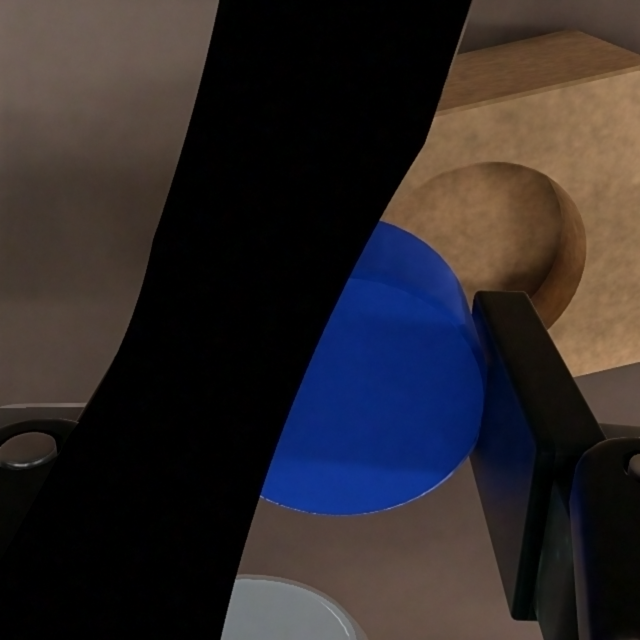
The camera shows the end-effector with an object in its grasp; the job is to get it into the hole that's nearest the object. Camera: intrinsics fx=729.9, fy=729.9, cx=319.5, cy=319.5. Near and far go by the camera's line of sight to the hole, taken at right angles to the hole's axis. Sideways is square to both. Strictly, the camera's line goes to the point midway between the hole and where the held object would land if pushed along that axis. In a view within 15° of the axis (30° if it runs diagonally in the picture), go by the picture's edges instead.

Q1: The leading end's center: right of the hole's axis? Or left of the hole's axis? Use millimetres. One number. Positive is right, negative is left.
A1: -23

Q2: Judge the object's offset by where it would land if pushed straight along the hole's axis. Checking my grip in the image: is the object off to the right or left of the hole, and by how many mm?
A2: Left, 23 mm

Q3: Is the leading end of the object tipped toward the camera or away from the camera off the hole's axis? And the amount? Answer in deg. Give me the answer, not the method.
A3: away, 5°

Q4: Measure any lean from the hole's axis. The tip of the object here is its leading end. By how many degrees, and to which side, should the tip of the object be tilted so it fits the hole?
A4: 8° to the left

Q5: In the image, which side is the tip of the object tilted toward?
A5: Right
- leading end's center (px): (338, 338)
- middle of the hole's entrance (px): (475, 272)
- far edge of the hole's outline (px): (509, 355)
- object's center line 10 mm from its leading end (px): (338, 376)
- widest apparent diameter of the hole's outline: 235 px
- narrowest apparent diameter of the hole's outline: 193 px
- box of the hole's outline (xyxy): [362, 161, 586, 367]
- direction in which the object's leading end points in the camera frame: [0.03, -0.49, 0.87]

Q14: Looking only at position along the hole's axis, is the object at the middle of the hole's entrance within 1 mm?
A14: no
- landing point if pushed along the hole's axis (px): (323, 282)
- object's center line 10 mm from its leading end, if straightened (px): (350, 378)
